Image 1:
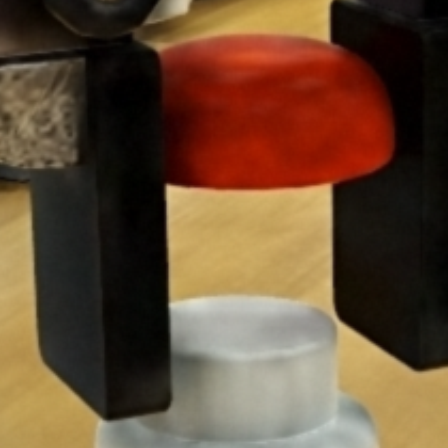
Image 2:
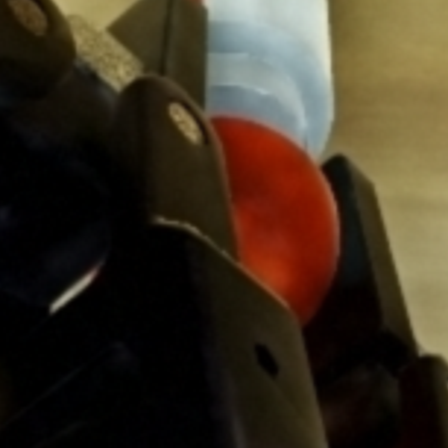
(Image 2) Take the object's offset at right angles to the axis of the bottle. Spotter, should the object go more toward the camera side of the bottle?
No
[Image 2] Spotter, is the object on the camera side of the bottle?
Yes
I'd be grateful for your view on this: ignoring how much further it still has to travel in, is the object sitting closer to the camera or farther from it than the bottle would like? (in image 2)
closer
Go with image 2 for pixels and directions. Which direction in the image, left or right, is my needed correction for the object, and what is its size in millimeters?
Right, 1.6 mm
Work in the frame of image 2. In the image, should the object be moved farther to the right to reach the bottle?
Yes
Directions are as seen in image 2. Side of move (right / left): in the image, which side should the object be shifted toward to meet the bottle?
Right
